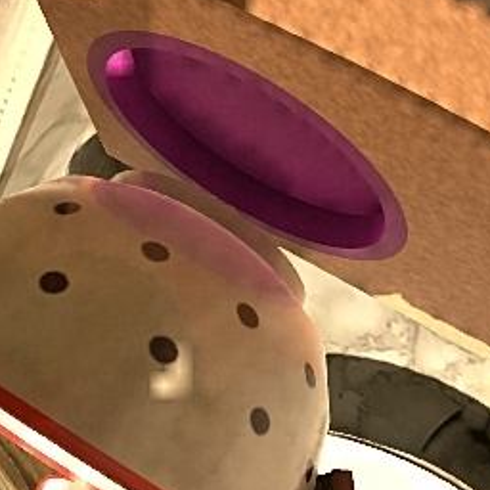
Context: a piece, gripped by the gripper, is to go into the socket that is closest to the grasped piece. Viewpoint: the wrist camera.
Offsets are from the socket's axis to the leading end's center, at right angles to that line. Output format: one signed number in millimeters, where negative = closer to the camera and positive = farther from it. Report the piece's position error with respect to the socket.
7
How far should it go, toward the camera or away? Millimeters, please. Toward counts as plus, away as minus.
+7 mm
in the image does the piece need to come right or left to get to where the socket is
left
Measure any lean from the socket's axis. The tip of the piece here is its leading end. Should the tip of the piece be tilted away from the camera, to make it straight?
No
